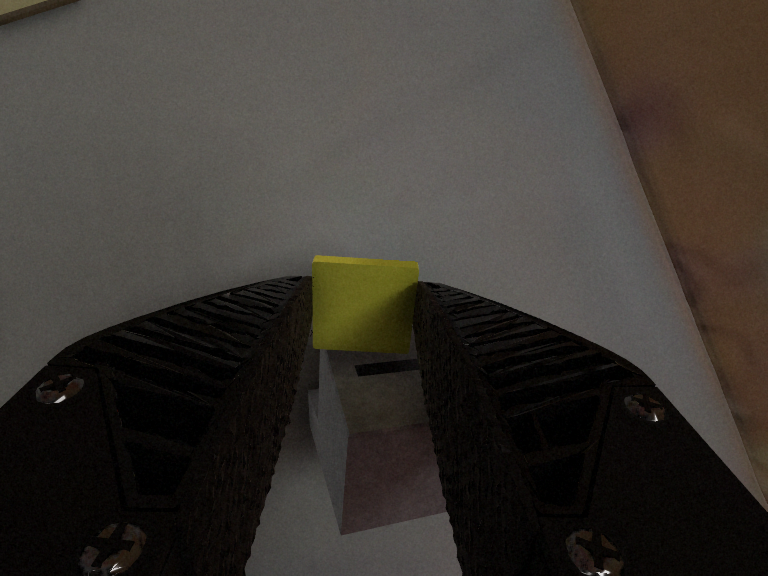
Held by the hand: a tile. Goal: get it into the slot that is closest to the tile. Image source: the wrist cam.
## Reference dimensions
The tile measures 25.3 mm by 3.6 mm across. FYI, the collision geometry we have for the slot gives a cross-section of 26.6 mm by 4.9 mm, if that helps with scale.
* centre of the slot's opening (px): (402, 365)
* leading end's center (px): (361, 347)
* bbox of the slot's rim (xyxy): [354, 356, 448, 376]
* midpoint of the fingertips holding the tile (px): (364, 294)
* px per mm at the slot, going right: 3.5
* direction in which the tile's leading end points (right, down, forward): [-0.07, 0.88, 0.48]
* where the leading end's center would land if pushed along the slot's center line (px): (359, 369)
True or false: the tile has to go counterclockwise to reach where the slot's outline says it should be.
True.
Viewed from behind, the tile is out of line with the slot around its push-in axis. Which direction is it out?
Clockwise
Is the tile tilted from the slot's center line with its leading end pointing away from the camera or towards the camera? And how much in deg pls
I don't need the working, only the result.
away, 1°
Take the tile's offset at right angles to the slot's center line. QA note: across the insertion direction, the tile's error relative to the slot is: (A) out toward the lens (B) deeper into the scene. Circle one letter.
A
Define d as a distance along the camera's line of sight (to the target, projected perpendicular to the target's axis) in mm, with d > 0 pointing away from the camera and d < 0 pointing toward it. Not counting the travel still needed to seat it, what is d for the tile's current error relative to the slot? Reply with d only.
-3.7
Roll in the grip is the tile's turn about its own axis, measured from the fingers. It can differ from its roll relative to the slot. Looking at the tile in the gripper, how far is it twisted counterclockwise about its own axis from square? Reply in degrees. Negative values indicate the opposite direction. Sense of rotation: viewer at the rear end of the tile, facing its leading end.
-1
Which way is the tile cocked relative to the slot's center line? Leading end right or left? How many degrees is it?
right, 1°
